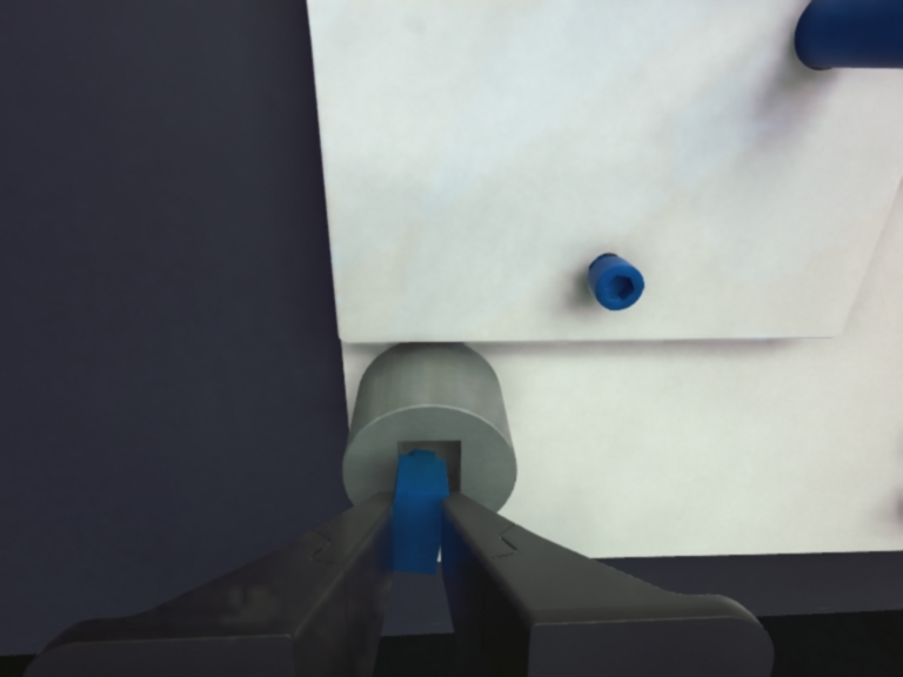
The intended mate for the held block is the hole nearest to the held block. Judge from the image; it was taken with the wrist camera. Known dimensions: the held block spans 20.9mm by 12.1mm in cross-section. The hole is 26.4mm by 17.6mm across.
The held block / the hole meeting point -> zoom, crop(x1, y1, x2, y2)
crop(270, 370, 530, 630)
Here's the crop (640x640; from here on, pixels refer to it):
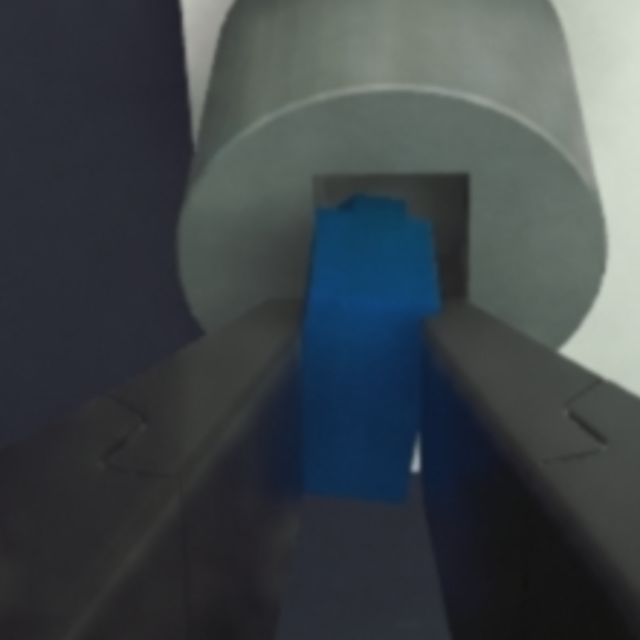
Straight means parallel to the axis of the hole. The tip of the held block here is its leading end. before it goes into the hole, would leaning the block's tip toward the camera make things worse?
no
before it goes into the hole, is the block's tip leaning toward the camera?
no
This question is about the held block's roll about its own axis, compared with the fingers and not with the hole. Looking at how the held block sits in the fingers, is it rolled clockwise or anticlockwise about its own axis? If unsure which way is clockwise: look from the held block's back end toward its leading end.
clockwise
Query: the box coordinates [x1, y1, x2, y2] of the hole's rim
[312, 172, 471, 349]
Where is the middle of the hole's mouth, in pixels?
(393, 264)
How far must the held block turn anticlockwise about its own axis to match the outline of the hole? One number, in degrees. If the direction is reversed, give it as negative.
10
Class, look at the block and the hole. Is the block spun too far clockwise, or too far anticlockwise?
clockwise
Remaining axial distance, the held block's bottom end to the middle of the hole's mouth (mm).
2.7 mm
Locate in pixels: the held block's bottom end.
(360, 263)
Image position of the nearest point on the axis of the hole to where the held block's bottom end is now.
(393, 280)
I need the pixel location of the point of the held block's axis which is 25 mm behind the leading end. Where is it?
(359, 392)
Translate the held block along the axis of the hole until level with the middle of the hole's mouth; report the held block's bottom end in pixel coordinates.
(360, 247)
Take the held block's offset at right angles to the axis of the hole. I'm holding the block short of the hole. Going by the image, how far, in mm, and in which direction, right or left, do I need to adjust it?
3.7 mm, right
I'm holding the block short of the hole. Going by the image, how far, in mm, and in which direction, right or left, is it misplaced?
3.7 mm, left
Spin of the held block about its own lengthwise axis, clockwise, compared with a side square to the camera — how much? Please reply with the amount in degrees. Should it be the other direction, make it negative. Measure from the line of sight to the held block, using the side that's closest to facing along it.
9
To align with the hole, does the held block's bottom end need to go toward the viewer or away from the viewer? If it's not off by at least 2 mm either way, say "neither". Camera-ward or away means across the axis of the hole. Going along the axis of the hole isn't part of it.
away
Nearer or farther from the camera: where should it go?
farther
